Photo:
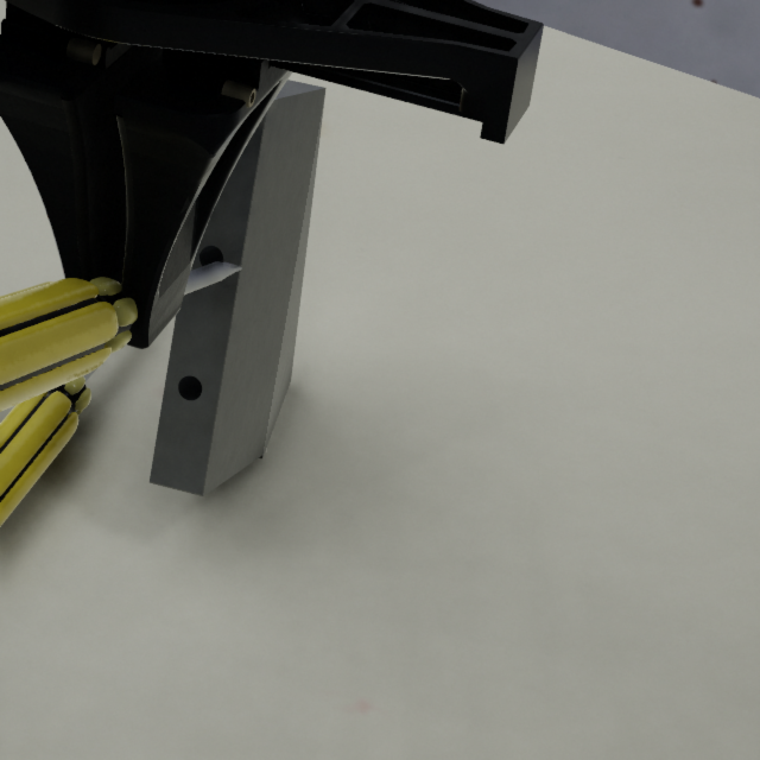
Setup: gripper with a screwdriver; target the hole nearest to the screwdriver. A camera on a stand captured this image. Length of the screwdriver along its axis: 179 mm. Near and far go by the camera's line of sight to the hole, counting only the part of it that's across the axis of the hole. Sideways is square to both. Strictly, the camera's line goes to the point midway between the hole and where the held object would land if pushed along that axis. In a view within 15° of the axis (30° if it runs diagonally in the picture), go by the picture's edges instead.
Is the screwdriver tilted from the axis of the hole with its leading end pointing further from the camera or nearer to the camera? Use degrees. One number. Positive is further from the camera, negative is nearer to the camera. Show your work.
Leading end at [232, 265]
50 mm back along its center line: [166, 290]
If it were straight, that would be at [165, 294]
The difference has a component of 3.2 px nearer to the camera
At about 3.89 px/mm, that's 3.2 / 3.89 = 0.8 mm
Its rear end leans asin(0.8 / 50) = 1° that way, so its leading end points further from the camera
Final answer: 1
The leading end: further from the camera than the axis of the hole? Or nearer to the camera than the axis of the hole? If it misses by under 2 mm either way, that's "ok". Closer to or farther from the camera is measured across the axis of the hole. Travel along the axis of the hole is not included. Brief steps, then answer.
Leading end at [232, 265], hole at [211, 258]
Gap along the axis ≈ 2.9 mm
Pushed straight in, it lands at [236, 264]
Its miss has a component of 20.4 px nearer to the camera
Scale that way ≈ 3.59 px/mm
Offset = 20.4 / 3.59 = 5.7 mm
Final answer: nearer
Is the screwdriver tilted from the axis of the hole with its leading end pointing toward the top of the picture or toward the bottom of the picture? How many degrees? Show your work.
Leading end at [232, 265]
50 mm back along its center line: [166, 290]
If it were straight, that would be at [165, 294]
The difference has a component of 3.4 px toward the top of the picture
At about 4.2 px/mm, that's 3.4 / 4.2 = 0.8 mm
Its rear end leans asin(0.8 / 50) = 1° that way, so its leading end points toward the bottom of the picture
Final answer: down, 1°
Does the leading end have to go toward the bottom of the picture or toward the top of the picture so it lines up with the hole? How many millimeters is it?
up, 4.0 mm
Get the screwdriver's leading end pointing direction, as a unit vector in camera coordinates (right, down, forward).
[0.25, -0.16, 0.95]
